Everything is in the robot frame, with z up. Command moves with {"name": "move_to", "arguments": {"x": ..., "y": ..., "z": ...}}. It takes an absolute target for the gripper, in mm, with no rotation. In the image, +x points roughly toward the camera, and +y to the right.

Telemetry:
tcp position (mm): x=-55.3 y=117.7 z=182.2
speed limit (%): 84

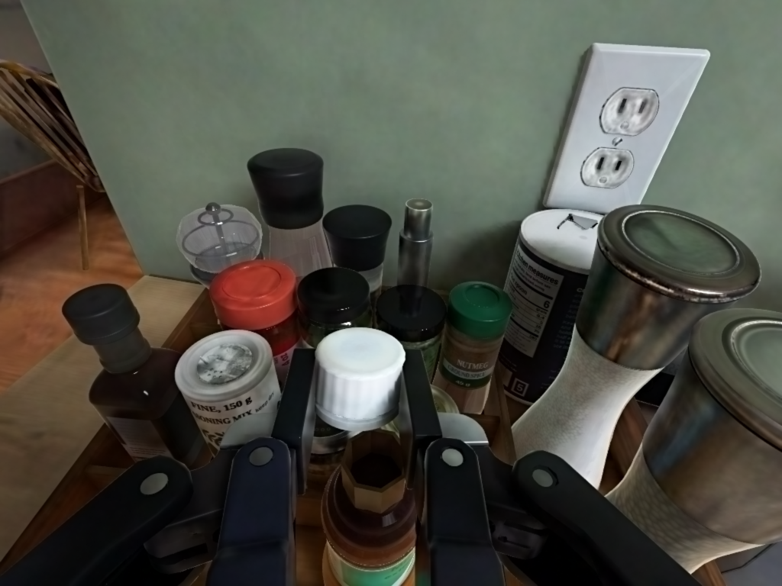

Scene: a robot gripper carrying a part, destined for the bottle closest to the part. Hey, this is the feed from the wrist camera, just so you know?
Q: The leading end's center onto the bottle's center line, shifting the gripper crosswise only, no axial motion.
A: {"name": "move_to", "arguments": {"x": -48.3, "y": 124.0, "z": 182.2}}
